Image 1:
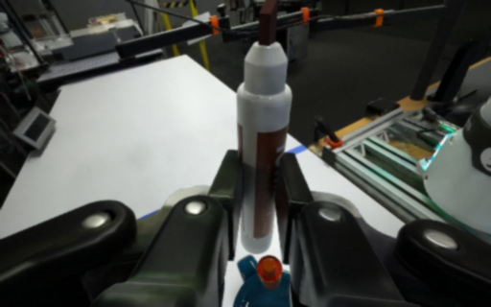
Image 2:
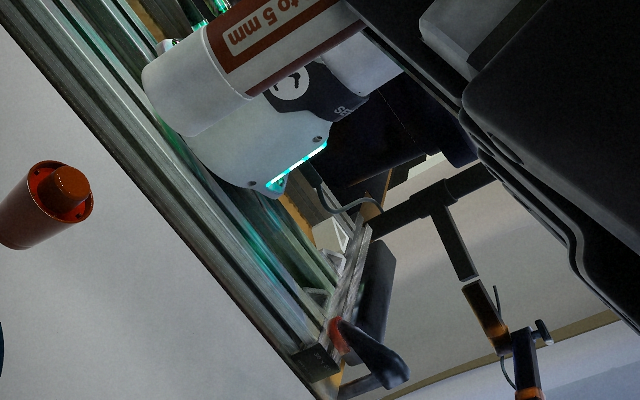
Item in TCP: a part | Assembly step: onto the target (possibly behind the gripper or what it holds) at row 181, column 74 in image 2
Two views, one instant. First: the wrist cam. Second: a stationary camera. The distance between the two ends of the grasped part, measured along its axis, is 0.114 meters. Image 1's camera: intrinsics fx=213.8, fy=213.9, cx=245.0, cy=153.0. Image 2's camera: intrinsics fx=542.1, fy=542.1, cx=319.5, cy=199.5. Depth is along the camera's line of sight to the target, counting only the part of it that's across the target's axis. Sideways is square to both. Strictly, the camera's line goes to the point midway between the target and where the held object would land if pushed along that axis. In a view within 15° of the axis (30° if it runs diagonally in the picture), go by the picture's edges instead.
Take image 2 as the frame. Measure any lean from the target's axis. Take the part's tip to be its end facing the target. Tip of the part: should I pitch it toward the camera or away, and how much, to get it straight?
Away, 6°

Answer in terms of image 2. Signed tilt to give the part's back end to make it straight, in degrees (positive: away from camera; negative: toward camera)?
-6°

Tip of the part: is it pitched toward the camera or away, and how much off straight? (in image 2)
Toward, 6°

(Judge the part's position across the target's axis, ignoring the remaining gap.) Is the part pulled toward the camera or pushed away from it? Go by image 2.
pulled

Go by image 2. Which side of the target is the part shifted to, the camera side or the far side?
The camera side, 5 mm.

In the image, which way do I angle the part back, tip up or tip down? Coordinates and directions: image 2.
Tip down

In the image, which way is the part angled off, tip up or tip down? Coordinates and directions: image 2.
Tip up

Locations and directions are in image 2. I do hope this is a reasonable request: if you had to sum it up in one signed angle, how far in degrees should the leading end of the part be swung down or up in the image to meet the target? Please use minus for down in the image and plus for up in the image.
-4°
